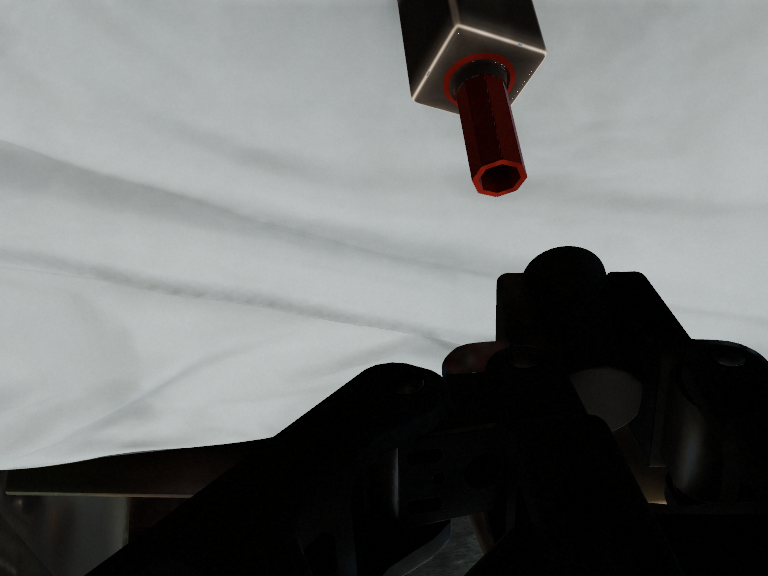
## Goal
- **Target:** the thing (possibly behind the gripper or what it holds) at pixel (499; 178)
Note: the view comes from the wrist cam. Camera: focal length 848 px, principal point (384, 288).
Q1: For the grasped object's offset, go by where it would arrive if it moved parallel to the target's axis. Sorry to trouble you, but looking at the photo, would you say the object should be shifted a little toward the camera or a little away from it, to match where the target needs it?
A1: away

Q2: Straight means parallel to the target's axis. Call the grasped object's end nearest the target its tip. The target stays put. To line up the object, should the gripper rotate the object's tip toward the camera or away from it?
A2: Rotate the tip 18° toward the camera.

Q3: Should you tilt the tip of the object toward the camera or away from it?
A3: toward

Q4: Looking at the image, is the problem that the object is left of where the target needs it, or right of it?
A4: It's right of it.

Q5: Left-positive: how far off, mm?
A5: -8 mm

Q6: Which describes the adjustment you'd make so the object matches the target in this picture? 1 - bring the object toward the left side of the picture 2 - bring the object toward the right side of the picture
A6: 1
